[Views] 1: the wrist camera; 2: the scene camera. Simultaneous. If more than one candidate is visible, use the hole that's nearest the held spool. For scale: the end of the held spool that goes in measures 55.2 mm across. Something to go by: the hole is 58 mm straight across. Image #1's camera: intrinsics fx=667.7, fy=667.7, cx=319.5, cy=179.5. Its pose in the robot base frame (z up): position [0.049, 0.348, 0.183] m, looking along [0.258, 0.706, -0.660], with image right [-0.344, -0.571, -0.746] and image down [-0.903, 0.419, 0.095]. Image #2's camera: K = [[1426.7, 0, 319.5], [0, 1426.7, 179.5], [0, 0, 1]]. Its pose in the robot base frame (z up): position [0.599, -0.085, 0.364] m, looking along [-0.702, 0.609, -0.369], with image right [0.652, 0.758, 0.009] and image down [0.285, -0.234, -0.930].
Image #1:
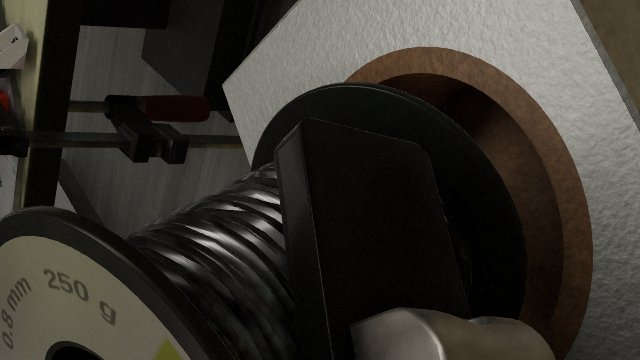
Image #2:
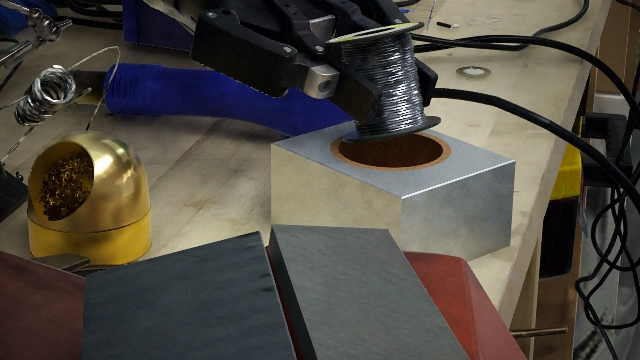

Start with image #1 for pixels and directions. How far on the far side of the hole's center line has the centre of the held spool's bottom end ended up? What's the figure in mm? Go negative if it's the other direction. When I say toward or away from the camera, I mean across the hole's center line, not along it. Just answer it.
0.1
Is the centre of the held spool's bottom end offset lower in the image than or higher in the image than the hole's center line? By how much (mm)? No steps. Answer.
higher, 0.8 mm
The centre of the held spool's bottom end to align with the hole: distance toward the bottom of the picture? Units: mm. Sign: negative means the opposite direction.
0.8
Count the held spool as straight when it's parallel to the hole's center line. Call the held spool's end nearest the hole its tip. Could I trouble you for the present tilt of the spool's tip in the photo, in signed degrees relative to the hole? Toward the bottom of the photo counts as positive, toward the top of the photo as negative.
-16°
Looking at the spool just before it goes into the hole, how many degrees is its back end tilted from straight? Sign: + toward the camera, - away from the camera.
+5°
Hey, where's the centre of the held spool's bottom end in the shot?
[373, 237]
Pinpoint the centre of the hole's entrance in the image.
[415, 232]
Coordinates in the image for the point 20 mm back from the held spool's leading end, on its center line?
[302, 290]
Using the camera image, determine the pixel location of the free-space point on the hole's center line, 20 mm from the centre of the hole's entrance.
[335, 250]
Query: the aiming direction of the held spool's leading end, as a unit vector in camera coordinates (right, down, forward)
[0.60, -0.34, 0.72]
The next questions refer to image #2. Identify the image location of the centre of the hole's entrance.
[390, 148]
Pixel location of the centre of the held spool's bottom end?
[392, 131]
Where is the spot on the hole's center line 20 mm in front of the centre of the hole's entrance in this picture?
[391, 114]
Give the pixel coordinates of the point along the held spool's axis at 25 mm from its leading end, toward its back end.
[383, 86]
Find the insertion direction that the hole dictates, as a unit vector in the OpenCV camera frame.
[-0.01, 0.93, 0.37]
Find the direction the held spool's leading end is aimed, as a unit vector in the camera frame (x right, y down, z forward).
[0.20, 0.97, 0.16]
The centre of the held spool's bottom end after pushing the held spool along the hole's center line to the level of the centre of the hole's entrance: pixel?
[391, 149]
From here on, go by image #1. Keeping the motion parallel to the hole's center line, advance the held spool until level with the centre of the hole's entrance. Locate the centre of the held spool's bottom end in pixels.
[414, 228]
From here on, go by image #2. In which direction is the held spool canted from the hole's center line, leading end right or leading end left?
right
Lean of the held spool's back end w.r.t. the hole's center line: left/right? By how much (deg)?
left, 13 deg
